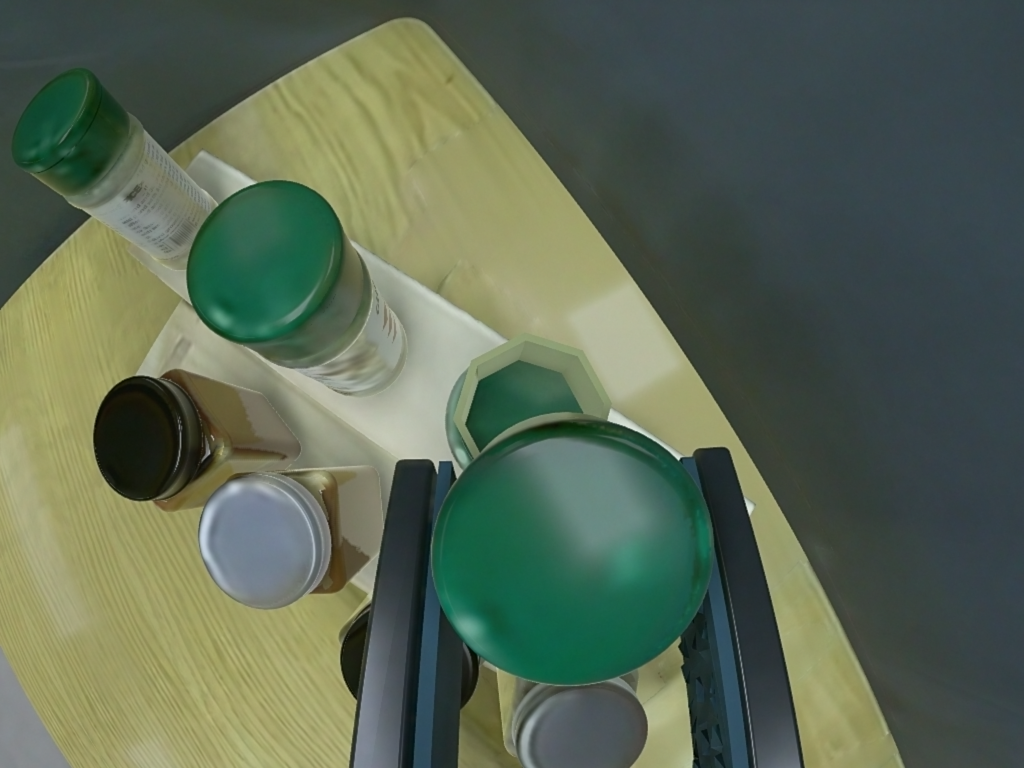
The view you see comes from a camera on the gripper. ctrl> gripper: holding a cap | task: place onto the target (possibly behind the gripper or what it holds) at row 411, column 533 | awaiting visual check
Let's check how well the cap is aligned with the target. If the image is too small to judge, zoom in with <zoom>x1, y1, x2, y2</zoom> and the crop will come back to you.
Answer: <zoom>330, 150, 930, 750</zoom>
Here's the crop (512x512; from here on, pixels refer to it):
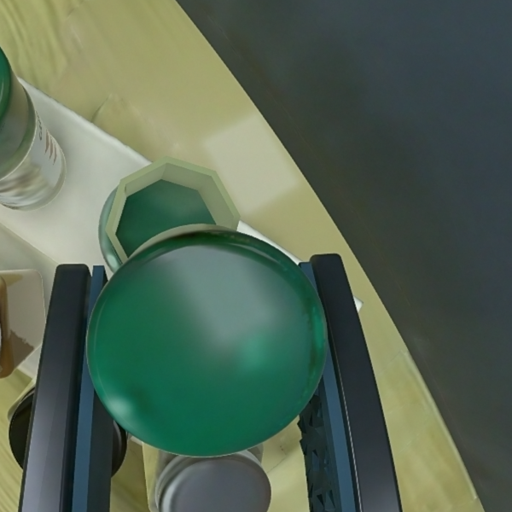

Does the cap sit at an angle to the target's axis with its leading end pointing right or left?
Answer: right

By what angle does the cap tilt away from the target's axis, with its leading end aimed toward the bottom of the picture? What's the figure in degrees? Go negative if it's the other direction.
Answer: -8

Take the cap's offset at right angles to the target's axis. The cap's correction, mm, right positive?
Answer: -4.0 mm

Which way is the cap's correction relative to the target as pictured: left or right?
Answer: Left

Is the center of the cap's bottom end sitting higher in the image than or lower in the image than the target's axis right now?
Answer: lower

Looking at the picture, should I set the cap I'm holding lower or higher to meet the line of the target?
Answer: higher
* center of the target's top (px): (173, 223)
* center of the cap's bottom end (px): (200, 314)
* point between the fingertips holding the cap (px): (199, 291)
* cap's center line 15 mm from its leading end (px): (206, 339)
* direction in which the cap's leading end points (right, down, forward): [0.04, 0.00, 1.00]

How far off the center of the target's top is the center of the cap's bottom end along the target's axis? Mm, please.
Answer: Can't tell exactly from nearly end-on: about 8 to 19 mm. A side view would help.
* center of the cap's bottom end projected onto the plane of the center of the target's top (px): (193, 309)
